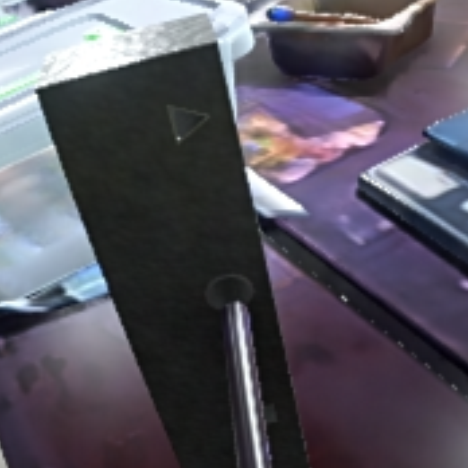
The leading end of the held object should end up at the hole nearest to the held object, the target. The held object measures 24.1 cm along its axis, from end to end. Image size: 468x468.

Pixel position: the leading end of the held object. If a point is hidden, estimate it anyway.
(234, 311)

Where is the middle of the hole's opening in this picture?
(229, 292)

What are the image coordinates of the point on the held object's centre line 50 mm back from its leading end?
(258, 449)

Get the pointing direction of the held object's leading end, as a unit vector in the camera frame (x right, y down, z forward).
[-0.11, -0.60, 0.79]

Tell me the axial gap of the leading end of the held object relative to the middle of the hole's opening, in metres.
0.0067 m

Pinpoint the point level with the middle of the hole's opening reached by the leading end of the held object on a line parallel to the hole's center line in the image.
(231, 298)

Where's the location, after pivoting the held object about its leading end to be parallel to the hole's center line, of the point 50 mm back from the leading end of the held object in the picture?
(260, 440)

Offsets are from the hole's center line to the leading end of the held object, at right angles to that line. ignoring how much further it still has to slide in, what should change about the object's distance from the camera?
make it closer

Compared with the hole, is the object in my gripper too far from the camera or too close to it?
It's too far from the camera.

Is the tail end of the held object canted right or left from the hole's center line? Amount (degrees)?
Left, 1°

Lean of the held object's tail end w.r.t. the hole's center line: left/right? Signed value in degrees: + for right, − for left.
-1

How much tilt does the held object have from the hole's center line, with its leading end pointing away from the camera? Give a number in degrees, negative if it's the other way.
-4

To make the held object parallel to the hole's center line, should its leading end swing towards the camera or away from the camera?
Away
